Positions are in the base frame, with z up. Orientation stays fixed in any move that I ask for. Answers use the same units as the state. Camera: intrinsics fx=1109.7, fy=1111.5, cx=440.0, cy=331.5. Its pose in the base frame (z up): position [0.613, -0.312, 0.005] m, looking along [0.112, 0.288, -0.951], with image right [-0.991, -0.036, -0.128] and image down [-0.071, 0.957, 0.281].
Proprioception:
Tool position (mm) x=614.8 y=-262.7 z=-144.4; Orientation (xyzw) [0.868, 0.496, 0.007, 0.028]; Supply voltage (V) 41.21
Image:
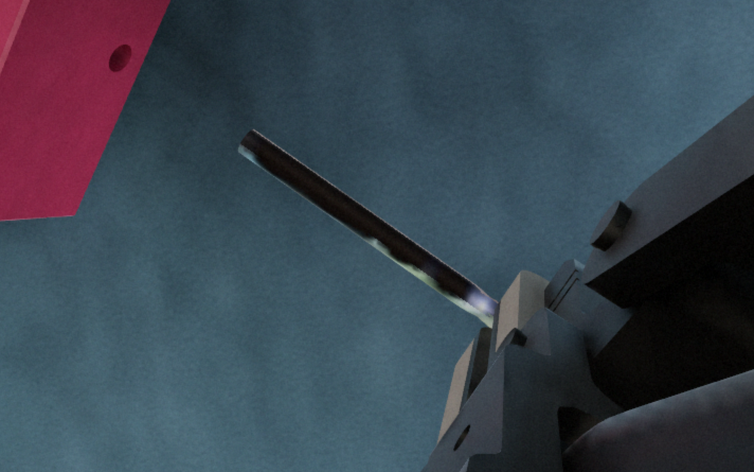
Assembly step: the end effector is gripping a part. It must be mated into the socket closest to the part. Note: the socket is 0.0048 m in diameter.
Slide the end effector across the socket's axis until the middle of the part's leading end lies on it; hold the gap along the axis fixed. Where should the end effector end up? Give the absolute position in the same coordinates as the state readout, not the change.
x=614.8 y=-260.8 z=-147.3
